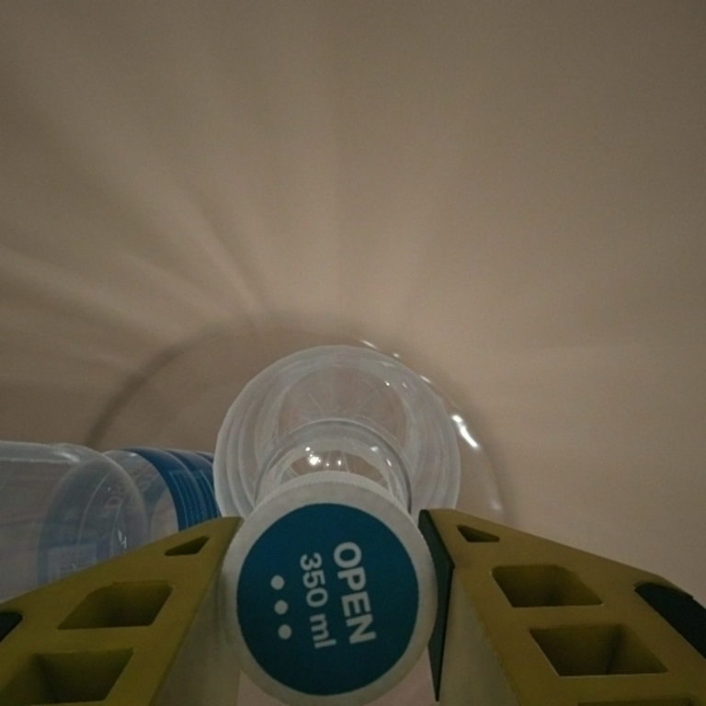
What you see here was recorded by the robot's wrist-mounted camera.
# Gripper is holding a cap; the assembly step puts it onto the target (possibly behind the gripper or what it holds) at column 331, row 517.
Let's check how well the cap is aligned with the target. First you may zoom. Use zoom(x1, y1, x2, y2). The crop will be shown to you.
zoom(190, 296, 600, 706)
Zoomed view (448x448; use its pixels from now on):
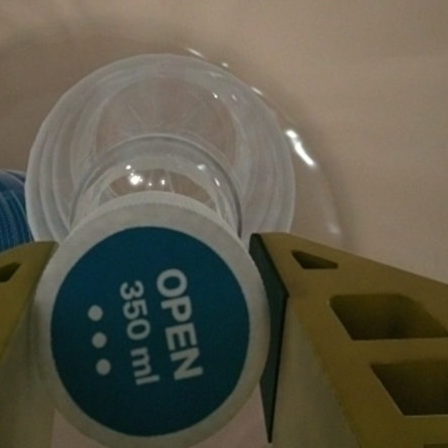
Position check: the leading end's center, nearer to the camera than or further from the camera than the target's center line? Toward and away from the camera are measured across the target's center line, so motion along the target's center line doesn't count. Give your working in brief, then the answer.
Leading end at x=152, y=296, target at x=153, y=242
Gap along the axis ≈ 3.2 mm
Pushed straight on, it lands at x=153, y=288
Its miss has a component of 46.4 px further from the camera
Scale that way ≈ 6.64 px/mm
Offset = 46.4 / 6.64 = 7.0 mm
Answer: further
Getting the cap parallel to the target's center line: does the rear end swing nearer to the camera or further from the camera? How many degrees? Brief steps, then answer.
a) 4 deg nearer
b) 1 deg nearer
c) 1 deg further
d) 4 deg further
If it were straight, the cap would be seen about 19° from end-on
It's seen about 15° from end-on
Its rear end leans 19 - 15 = 4° nearer to the camera, so its leading end points further from the camera
Answer: d
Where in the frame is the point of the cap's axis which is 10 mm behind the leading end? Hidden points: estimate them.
x=151, y=317
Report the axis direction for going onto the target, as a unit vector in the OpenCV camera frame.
[-0.01, 0.04, 1.00]
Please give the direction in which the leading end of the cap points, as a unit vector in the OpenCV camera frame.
[-0.03, 0.13, 0.99]
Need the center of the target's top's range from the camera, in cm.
9.4 cm
